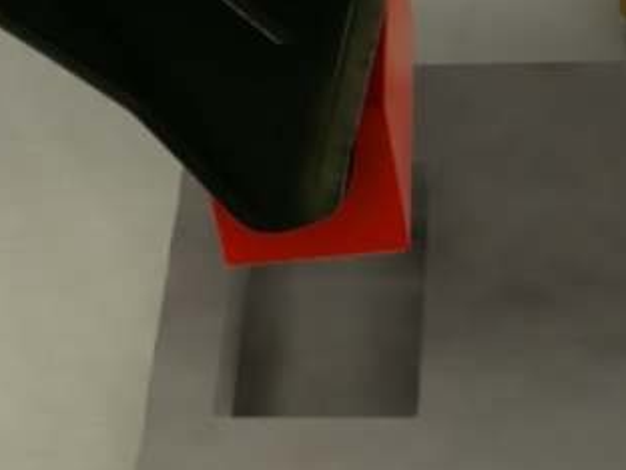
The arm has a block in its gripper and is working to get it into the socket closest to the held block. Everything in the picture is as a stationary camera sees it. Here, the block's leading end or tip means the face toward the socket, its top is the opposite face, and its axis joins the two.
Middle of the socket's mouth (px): (326, 284)
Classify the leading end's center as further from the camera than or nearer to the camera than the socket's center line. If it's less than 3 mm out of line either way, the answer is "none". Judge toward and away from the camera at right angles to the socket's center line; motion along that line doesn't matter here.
Further
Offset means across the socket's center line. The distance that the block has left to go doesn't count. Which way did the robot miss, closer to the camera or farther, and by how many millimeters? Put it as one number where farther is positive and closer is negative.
+8 mm
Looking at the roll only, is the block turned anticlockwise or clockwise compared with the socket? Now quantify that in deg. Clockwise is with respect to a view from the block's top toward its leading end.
Anticlockwise, 1 deg
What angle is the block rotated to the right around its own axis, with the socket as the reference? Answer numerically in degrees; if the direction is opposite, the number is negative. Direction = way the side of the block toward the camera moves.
1
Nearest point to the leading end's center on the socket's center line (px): (316, 180)
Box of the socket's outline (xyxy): [211, 162, 430, 417]
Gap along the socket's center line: 19 mm
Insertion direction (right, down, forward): [0.11, 0.74, 0.67]
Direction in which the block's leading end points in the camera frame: [0.19, 0.73, 0.65]
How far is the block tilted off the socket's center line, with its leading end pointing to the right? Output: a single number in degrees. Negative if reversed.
5
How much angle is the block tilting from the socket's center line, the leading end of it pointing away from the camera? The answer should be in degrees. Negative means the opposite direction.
-1
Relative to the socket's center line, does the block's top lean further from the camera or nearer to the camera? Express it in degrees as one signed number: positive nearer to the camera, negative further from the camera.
-1
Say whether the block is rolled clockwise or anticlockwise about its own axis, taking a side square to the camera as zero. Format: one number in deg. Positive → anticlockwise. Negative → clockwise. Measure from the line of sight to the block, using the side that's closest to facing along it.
-9
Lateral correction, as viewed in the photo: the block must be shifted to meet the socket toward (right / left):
Left
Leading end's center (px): (324, 141)
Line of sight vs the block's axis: 52 deg
